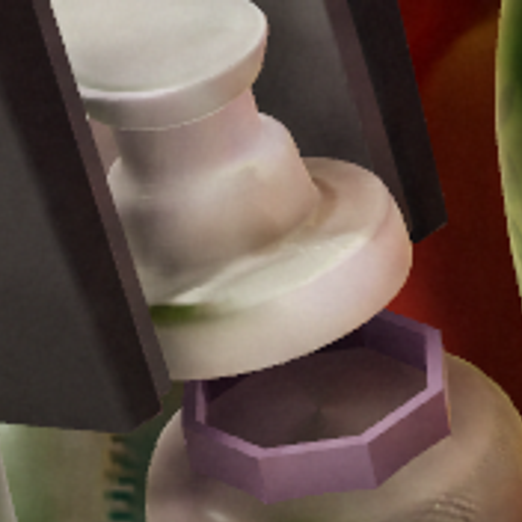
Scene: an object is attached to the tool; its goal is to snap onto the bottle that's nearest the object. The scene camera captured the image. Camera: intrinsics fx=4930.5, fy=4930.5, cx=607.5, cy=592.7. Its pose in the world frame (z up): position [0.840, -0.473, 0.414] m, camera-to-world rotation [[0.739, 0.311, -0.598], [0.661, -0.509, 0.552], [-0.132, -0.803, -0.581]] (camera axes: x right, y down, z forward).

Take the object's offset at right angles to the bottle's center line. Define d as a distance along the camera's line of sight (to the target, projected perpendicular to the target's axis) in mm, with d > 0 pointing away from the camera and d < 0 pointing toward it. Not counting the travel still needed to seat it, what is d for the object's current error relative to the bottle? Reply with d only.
4.7
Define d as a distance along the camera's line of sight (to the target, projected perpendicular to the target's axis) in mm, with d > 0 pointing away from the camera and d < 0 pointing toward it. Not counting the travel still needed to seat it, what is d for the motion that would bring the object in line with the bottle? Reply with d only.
-4.7
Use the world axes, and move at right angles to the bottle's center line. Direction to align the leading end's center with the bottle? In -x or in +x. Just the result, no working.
+x
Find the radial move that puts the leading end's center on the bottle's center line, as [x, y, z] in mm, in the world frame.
[6.0, 0.0, 0.0]
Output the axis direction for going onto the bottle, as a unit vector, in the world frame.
[0.00, 0.00, -1.00]
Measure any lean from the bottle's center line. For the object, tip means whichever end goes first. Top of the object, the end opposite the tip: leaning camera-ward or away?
Away
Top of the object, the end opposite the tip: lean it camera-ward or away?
Camera-ward
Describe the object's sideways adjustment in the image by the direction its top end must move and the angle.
Right, 6°
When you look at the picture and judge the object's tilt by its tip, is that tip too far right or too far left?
The tip is too far right.
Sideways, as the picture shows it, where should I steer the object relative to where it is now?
Further right
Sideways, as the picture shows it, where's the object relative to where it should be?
Too far left
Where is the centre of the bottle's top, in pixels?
(310, 377)
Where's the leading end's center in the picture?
(254, 301)
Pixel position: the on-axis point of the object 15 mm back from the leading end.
(208, 160)
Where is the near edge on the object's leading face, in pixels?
(266, 373)
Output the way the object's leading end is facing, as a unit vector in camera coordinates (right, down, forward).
[0.24, 0.84, 0.49]
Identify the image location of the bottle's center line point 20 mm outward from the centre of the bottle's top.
(273, 196)
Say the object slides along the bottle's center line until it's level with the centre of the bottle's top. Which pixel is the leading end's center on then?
(266, 359)
